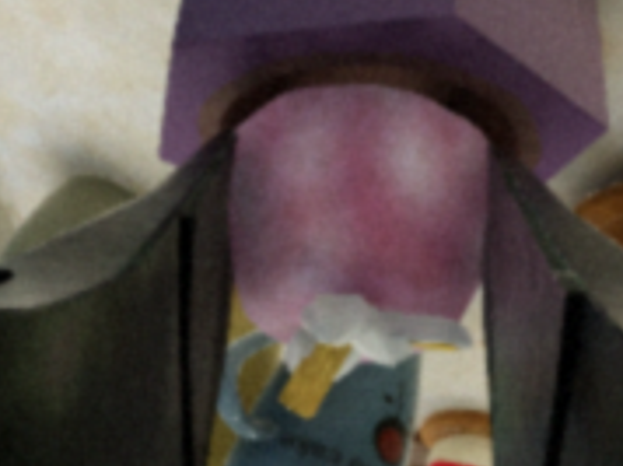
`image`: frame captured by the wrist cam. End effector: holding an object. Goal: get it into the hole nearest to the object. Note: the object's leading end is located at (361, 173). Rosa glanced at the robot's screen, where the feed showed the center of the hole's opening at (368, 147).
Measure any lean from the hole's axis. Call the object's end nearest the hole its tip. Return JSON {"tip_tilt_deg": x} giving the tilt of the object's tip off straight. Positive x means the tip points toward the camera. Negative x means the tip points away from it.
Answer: {"tip_tilt_deg": -12}
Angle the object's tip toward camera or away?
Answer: toward
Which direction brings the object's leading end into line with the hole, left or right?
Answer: Right
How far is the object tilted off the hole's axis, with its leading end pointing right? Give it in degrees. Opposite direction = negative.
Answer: 0
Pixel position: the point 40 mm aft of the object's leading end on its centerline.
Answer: (348, 363)
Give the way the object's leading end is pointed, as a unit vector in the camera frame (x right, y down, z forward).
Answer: [0.04, -0.80, 0.60]
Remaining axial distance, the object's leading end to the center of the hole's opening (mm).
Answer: 5.9 mm
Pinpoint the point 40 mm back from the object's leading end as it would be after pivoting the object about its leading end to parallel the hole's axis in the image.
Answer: (349, 376)
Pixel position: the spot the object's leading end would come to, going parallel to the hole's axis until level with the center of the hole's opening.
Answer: (363, 145)
